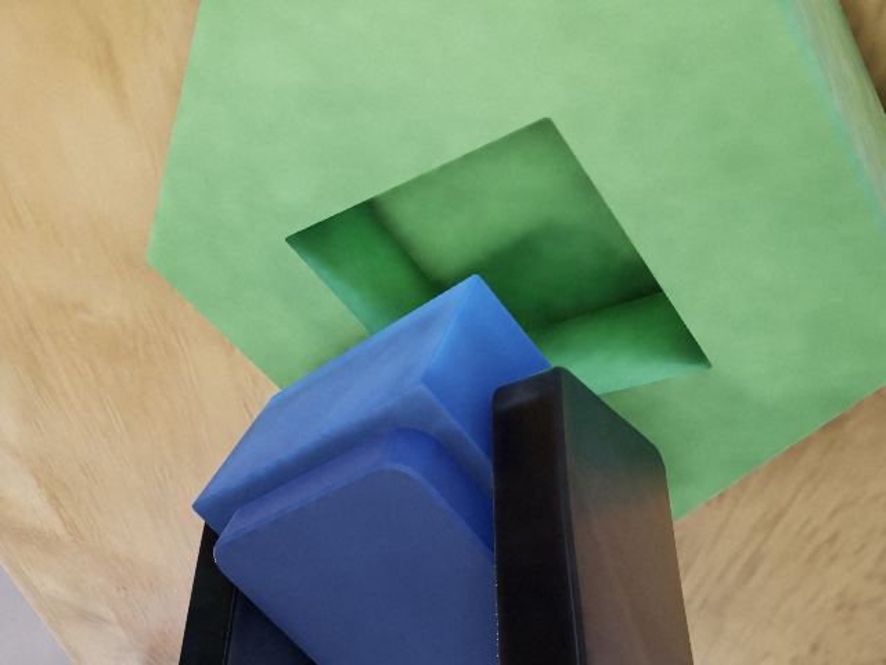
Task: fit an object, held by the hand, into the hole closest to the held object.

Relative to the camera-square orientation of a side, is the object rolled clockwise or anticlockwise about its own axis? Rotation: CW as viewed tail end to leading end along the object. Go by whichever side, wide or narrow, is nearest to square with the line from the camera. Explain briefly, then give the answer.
Across its leading end, its midline runs from (365, 339) to (537, 537)
Square to the camera, that would run from (326, 388) to (585, 498)
So it's rolled about 34° clockwise
So: Clockwise
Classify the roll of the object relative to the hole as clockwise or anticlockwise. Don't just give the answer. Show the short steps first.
Across its leading end, its midline runs from (365, 339) to (537, 537)
Matched to the hole, that would run from (378, 332) to (523, 541)
So it's rolled about 7° anticlockwise
So: Anticlockwise
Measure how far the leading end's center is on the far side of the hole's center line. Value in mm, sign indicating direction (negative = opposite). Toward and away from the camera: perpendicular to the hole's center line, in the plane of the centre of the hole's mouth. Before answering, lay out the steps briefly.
Leading end at (454, 442), hole at (494, 301)
Gap along the axis ≈ 7.0 mm
Pushed straight in, it lands at (470, 396)
Its miss has a component of 96.7 px further from the camera
Scale that way ≈ 5.85 px/mm
Offset = 96.7 / 5.85 = 16.5 mm
So: 16.5
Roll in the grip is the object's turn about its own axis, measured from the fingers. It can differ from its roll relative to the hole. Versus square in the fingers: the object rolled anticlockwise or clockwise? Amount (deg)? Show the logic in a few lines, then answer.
Across its leading end, its midline runs from (365, 339) to (537, 537)
Square in the fingers, that would run from (378, 332) to (523, 541)
So it's rolled about 7° anticlockwise
So: 7 degrees anticlockwise
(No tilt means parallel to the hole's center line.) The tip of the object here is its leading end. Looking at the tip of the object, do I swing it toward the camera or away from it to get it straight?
Toward
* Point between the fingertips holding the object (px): (425, 459)
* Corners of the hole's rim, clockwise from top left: (283, 238), (549, 115), (713, 367), (457, 427)
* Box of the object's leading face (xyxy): [270, 271, 654, 574]
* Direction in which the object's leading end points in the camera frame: [0.27, -0.52, 0.81]
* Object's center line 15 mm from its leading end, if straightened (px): (417, 559)
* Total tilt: 13 degrees
